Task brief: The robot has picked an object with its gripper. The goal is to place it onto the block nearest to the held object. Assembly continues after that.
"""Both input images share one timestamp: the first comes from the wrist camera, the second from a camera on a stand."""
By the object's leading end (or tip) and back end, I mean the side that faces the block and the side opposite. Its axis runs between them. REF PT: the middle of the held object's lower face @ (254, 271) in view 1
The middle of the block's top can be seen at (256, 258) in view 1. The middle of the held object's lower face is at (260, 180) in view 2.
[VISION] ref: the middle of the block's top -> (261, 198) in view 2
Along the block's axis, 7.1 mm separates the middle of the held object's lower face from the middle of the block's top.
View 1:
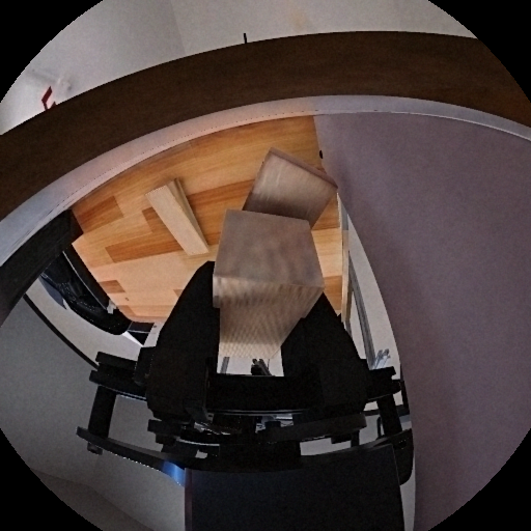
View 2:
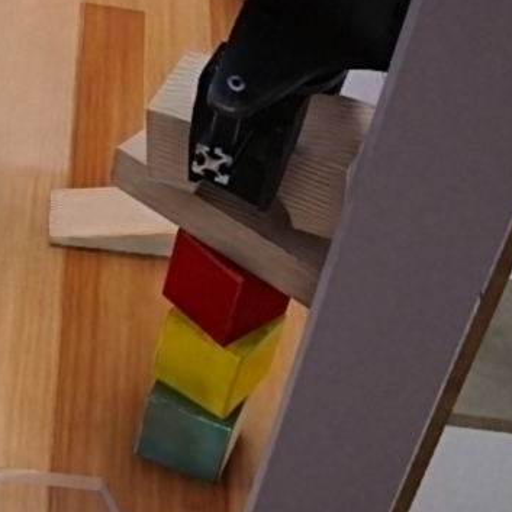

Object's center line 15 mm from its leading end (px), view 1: (254, 300)
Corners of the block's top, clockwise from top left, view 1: (267, 150), (339, 187), (250, 319), (205, 302)
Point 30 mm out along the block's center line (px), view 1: (243, 309)
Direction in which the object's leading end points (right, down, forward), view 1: [-0.02, -0.74, 0.67]
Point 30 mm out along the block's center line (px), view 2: (283, 119)
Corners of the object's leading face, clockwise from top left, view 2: (185, 121), (373, 179), (340, 243), (146, 180)
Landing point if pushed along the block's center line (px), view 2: (255, 198)
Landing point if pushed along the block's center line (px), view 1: (257, 261)
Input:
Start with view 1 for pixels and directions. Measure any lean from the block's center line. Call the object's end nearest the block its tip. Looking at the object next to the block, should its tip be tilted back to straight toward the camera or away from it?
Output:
Its tip should be tilted back away from the camera.
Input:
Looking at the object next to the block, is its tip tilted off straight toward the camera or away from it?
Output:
Its tip is tilted off toward the camera.
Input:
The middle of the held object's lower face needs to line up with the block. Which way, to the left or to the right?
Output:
Left
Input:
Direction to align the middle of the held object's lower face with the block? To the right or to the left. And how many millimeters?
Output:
0.9 mm left
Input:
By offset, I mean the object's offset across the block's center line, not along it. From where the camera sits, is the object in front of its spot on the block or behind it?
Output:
behind
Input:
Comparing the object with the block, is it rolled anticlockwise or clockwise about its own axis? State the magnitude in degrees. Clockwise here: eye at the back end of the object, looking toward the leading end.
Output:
12.8 deg anticlockwise
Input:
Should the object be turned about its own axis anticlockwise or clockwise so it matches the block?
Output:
Clockwise
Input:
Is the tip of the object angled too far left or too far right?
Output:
Too far left
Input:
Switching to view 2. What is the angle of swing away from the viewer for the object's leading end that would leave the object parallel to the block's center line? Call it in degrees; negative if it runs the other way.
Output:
-7.9
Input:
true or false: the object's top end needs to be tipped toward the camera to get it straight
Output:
false
